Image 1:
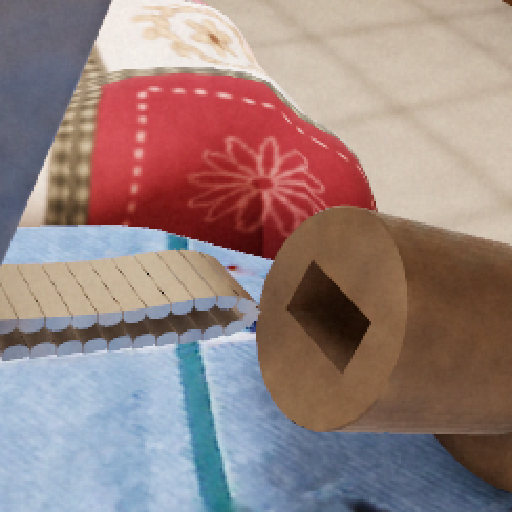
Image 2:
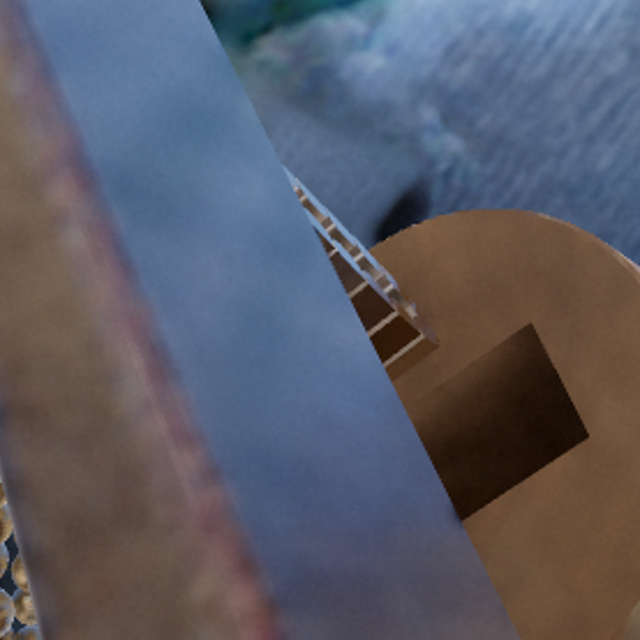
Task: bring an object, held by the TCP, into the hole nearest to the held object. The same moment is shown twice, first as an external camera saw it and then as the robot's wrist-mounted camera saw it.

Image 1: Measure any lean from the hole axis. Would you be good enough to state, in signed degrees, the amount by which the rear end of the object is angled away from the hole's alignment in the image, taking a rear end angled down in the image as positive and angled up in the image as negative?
+11.2°

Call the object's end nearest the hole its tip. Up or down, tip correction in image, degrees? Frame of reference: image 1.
Down 11.2°

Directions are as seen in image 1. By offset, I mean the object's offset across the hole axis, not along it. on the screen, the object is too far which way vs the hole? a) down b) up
b

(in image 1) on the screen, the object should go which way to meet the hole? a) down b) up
a

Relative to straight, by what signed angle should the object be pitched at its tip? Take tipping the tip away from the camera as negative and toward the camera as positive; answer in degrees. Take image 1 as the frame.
-11.5°

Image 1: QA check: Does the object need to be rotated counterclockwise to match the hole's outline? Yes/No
No

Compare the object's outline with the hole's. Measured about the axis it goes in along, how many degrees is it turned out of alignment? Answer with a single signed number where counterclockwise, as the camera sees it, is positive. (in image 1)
+6.9 degrees

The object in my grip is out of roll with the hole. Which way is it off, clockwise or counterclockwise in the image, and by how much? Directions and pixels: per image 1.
Counterclockwise, by 6.9°.
